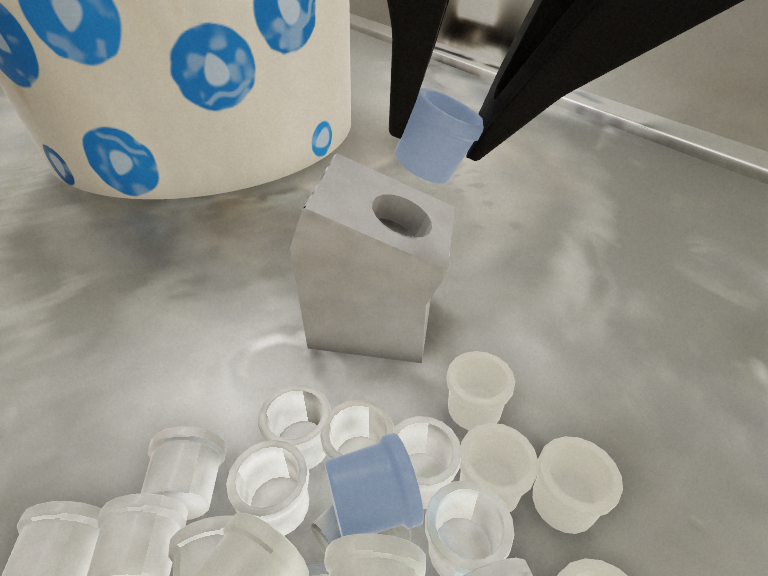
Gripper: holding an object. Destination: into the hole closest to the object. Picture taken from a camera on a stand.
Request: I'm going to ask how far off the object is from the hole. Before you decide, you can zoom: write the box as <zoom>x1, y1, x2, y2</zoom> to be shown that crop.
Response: <zoom>290, 50, 520, 280</zoom>
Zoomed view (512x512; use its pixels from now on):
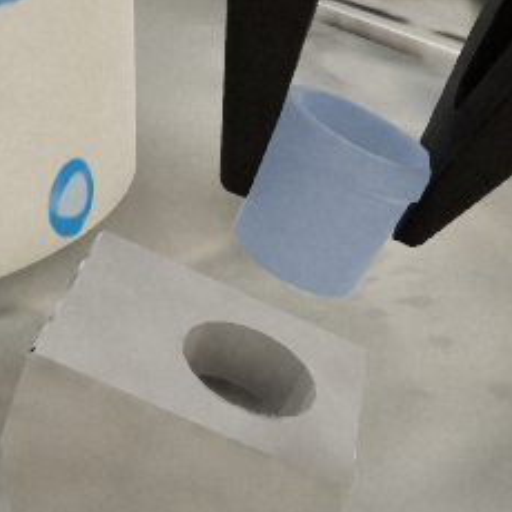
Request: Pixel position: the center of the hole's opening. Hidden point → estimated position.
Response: (250, 367)
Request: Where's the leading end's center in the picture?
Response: (293, 259)
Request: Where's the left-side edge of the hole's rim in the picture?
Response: (185, 333)
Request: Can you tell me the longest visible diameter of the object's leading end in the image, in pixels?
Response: 139 px
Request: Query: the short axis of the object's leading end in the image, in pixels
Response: 50 px
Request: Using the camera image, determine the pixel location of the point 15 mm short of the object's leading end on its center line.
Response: (354, 144)
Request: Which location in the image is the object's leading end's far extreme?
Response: (304, 238)
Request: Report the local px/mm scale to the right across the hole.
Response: 7.1
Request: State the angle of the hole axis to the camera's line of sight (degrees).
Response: 58 degrees
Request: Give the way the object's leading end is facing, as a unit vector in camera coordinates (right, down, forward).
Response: [-0.41, 0.71, 0.58]
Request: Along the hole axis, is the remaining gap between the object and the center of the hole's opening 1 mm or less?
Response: No
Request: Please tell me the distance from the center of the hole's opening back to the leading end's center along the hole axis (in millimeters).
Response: 21.9 mm
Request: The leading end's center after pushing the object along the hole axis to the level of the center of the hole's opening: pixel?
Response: (225, 395)
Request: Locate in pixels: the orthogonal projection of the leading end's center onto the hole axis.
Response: (318, 236)
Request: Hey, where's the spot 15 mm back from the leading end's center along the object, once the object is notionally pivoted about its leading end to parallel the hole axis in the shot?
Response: (350, 146)
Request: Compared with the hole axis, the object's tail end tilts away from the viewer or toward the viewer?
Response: Away
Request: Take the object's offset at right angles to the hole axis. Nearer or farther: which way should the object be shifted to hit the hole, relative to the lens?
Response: Farther
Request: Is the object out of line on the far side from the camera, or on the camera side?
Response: On the camera side, 9.3 mm.
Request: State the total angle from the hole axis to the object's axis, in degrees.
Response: 5 degrees
